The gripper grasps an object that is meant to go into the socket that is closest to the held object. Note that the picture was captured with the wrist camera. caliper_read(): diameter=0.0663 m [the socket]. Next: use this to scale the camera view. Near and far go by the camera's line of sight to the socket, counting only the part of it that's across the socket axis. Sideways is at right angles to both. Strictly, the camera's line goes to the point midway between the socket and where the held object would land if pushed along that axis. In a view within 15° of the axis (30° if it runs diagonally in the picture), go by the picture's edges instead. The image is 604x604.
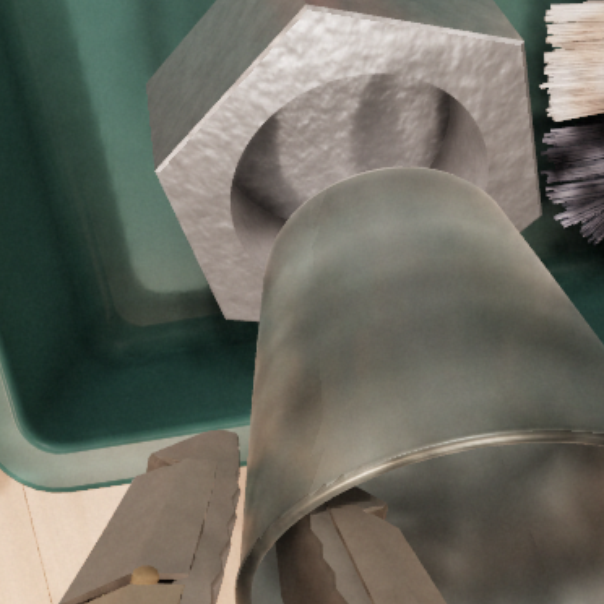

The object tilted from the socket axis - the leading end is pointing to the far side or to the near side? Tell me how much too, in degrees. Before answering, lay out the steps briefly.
If it were straight, the object would be seen about 42° from end-on
It's seen about 42° from end-on
Its tail end leans 42 - 42 = 0°
Final answer: 0°
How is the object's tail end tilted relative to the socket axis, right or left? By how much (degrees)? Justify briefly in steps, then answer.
Leading end at (386, 264)
50 mm back along its center line: (433, 438)
If it were straight, that would be at (449, 431)
The difference has a component of 17.3 px left
At about 5.4 px/mm, that's 17.3 / 5.4 = 3.2 mm
Its tail end leans asin(3.2 / 50) = 4° that way, so its leading end points right
Final answer: 4° left
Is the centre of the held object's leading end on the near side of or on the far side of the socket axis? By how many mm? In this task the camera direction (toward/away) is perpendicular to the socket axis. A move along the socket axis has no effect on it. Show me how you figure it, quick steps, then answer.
Leading end at (386, 264), socket at (360, 195)
Gap along the axis ≈ 31.3 mm
Pushed straight in, it lands at (357, 186)
Its miss has a component of 10.1 px to the near side
Scale that way ≈ 3.23 px/mm
Offset = 10.1 / 3.23 = 3.1 mm
Final answer: 3.1 mm to the near side
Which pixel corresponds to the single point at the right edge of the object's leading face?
(506, 224)
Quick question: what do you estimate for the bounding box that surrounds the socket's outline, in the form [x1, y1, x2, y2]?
[230, 73, 487, 294]
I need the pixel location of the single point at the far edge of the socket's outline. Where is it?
(394, 285)
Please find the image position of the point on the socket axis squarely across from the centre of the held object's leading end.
(389, 274)
